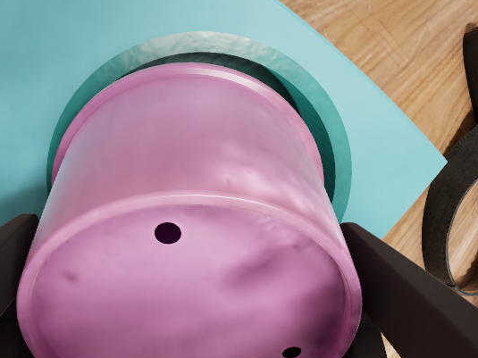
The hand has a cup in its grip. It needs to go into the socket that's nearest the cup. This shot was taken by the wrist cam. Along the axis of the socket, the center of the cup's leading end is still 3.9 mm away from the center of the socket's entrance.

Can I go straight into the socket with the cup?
No. Tilt the cup's rear end 4.7° toward the viewer, pivoting on its leading end. Move the cup 3.2 mm to the right. Then push it straight in.
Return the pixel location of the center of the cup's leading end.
(187, 197)
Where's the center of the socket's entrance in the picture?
(201, 194)
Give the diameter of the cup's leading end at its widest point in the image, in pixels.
264 px
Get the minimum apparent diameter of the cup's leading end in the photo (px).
232 px
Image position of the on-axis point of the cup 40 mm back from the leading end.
(189, 342)
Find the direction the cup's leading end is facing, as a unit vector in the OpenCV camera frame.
[-0.03, -0.53, 0.84]
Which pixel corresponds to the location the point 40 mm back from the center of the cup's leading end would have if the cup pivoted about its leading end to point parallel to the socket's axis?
(193, 326)
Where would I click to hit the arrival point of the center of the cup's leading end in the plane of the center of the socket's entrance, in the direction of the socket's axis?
(187, 190)
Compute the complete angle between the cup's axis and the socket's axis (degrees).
4.8°
